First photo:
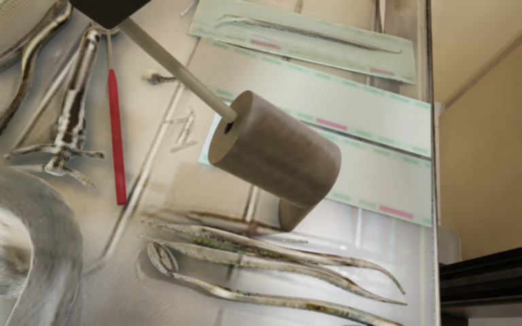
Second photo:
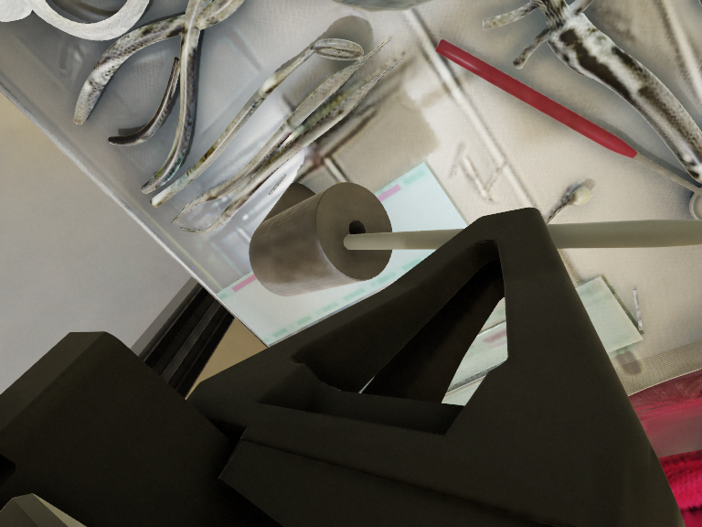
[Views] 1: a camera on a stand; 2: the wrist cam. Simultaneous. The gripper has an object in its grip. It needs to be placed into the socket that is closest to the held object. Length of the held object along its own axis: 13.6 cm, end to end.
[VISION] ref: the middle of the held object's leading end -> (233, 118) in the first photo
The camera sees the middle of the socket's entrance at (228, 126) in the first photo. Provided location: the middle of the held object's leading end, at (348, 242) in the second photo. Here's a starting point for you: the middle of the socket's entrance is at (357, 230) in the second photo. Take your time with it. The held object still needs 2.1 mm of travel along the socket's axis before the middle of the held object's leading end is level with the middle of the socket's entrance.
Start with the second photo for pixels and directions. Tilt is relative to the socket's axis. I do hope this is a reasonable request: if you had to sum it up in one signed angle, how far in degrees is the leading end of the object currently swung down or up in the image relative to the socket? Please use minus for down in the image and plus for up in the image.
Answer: +10.8°
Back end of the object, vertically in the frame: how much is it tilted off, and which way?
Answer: 10.8°, down
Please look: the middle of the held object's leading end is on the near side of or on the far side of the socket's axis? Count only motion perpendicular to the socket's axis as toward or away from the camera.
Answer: near side
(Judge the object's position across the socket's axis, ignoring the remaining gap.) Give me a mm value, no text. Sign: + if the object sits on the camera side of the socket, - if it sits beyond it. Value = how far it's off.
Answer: 7.7
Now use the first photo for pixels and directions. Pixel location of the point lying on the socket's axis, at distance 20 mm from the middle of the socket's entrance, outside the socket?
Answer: (187, 103)
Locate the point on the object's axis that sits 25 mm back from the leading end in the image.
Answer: (185, 76)
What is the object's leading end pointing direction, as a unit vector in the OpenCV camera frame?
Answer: [0.69, 0.58, 0.44]
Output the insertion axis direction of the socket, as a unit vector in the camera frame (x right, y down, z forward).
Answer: [0.81, 0.42, 0.41]
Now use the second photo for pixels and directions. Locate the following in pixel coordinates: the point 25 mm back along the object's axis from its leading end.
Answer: (401, 240)
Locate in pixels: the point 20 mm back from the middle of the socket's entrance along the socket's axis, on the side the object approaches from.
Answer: (396, 216)
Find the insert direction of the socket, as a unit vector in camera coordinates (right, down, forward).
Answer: [-0.62, 0.17, 0.76]
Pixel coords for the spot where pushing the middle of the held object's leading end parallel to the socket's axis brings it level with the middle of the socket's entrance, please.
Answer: (344, 243)
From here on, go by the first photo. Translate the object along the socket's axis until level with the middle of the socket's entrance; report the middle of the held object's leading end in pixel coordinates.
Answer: (237, 121)
